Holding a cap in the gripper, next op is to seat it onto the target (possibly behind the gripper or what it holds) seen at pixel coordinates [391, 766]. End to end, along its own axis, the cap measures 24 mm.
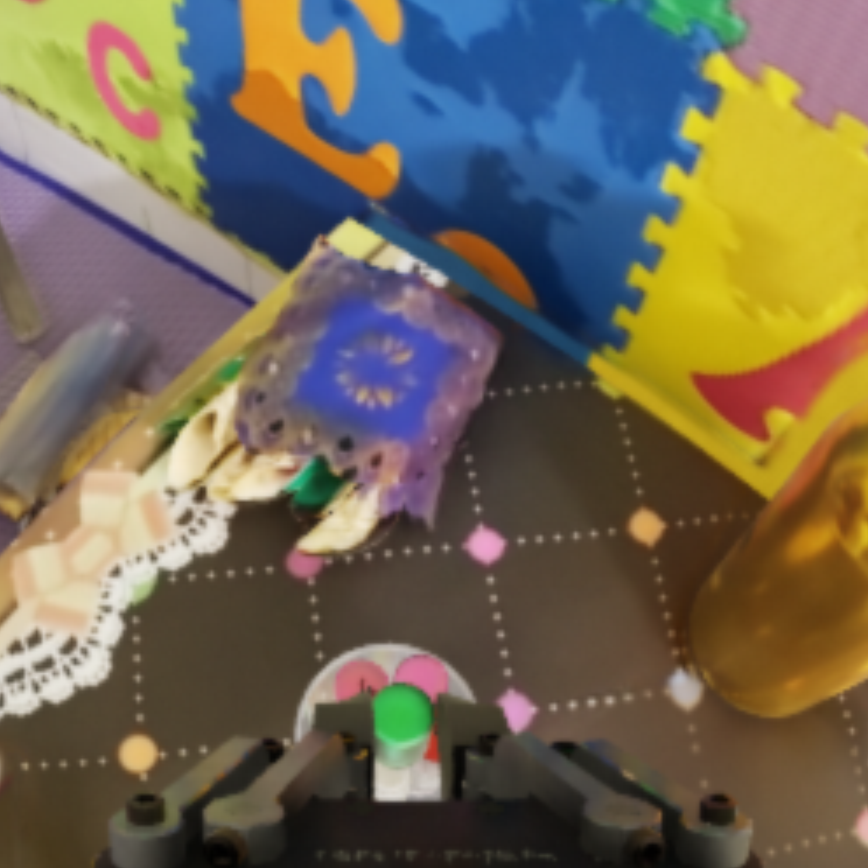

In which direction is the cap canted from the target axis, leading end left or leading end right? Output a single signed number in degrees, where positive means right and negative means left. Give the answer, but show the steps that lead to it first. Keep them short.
Leading end at [397, 739]
20 mm back along its center line: [401, 716]
If it were straight, that would be at [402, 722]
The difference has a component of 0.7 px left
At about 4.09 px/mm, that's 0.7 / 4.09 = 0.2 mm
Its top leans asin(0.2 / 20) = 1° that way, so its leading end points right
Answer: 1
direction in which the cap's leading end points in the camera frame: [-0.02, 0.44, 0.90]
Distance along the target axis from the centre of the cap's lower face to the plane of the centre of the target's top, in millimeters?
Unclear when looking along the axis: roughly 19 to 48 mm. A look from the side would help.
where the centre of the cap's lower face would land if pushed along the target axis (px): [392, 760]
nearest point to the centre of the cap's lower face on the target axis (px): [396, 746]
